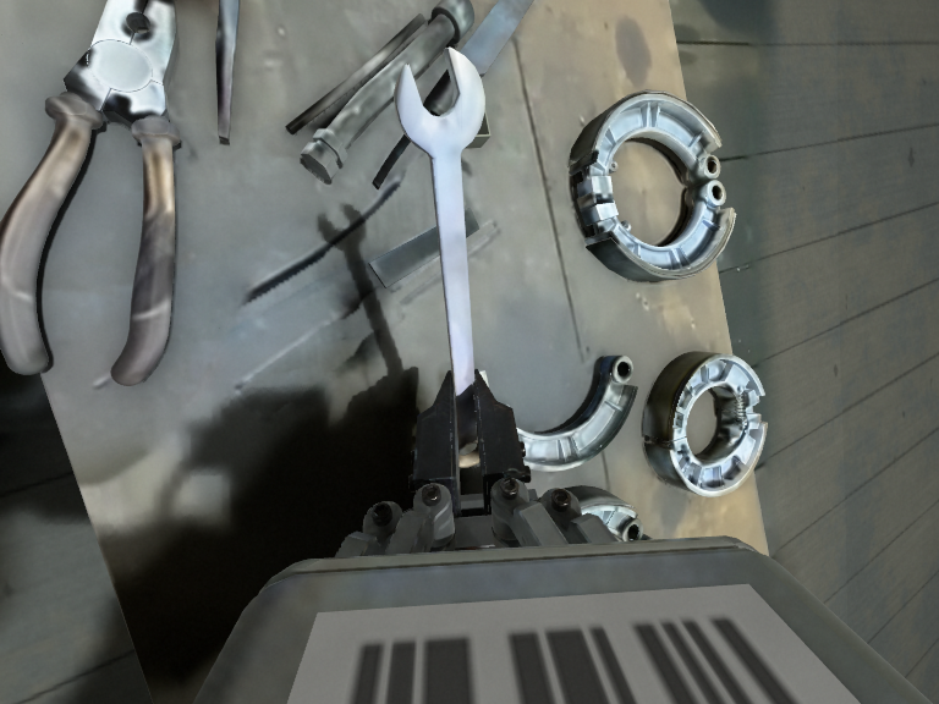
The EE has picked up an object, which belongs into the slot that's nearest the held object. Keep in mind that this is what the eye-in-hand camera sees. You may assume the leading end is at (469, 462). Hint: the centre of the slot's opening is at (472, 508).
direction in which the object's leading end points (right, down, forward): [0.05, 0.84, 0.54]
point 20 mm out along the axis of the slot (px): (470, 475)

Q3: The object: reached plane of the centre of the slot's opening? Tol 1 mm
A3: no
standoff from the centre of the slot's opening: 26.2 mm
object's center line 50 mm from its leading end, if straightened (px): (460, 362)
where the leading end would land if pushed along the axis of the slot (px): (472, 505)

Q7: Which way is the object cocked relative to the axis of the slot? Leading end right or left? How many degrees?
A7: 0°

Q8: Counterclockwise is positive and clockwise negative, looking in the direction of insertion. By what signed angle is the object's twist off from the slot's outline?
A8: +18°

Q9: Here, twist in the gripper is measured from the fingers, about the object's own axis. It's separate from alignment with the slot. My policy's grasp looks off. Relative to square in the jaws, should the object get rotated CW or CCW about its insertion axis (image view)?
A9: CW

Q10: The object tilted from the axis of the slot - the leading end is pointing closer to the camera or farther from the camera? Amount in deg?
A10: farther, 9°

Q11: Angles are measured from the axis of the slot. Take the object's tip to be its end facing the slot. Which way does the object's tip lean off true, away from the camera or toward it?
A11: Away
